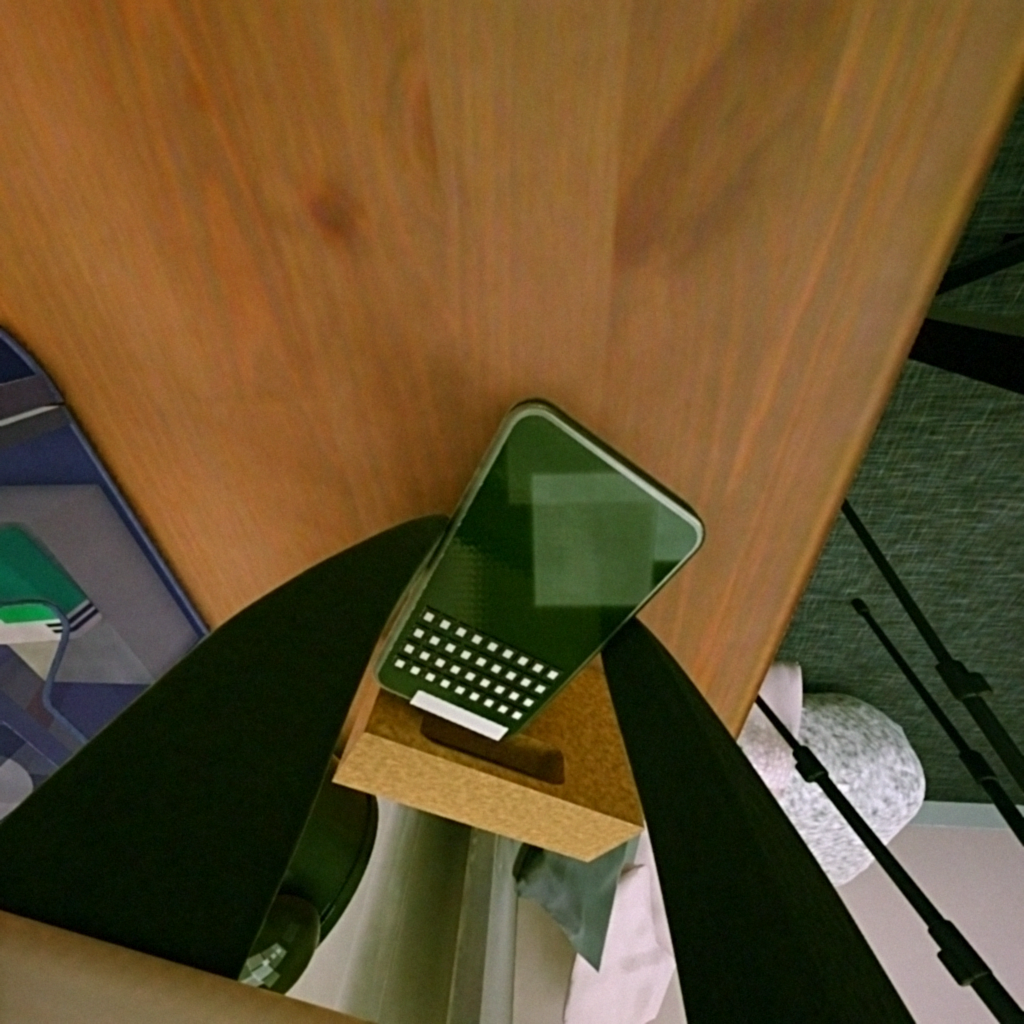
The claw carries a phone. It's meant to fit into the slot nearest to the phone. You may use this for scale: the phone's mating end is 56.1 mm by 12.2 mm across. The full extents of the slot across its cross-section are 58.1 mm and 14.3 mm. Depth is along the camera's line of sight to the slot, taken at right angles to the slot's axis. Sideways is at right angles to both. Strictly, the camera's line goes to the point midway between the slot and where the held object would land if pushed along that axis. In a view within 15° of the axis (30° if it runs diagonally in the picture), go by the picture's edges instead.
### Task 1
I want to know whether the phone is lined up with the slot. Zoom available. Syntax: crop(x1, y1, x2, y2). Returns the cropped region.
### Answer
crop(130, 370, 680, 920)
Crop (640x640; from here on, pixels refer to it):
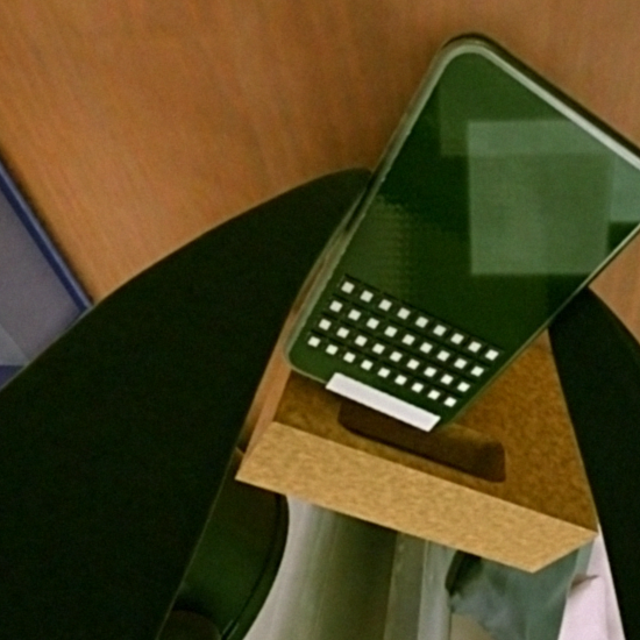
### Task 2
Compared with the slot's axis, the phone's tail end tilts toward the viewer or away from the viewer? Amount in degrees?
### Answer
5° away
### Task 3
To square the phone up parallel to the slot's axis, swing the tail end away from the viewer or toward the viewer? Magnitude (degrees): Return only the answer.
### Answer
5° toward
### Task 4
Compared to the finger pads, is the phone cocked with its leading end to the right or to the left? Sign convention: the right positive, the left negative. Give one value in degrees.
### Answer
1
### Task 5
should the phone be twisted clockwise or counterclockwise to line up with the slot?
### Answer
counterclockwise
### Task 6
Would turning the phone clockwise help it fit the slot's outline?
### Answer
No.
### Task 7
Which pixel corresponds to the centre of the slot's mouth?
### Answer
(426, 435)
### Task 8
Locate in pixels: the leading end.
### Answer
(365, 388)
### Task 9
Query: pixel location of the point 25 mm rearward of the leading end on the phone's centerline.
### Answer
(402, 334)
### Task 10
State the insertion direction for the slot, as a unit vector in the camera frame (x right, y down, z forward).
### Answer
[-0.47, 0.72, 0.50]
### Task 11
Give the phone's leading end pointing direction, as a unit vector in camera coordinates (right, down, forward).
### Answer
[-0.47, 0.78, 0.41]
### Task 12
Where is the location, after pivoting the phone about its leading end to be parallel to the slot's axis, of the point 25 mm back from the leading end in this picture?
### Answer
(401, 342)
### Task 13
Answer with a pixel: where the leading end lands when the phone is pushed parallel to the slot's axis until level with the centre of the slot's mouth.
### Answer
(354, 402)
